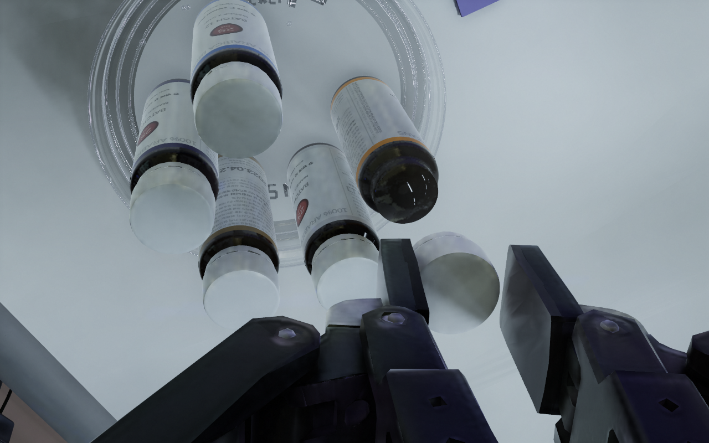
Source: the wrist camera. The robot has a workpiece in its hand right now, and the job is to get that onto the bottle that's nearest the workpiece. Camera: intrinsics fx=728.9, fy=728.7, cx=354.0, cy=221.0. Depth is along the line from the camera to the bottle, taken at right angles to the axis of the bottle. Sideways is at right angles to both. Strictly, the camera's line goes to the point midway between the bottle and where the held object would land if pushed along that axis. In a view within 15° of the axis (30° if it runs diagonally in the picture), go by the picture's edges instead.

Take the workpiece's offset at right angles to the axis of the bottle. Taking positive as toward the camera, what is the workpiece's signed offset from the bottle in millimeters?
-3.9 mm
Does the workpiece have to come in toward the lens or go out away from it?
in
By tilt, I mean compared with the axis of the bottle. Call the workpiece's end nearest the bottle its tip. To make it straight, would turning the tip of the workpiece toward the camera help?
Yes
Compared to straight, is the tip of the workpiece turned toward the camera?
No
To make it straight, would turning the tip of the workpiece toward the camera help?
Yes
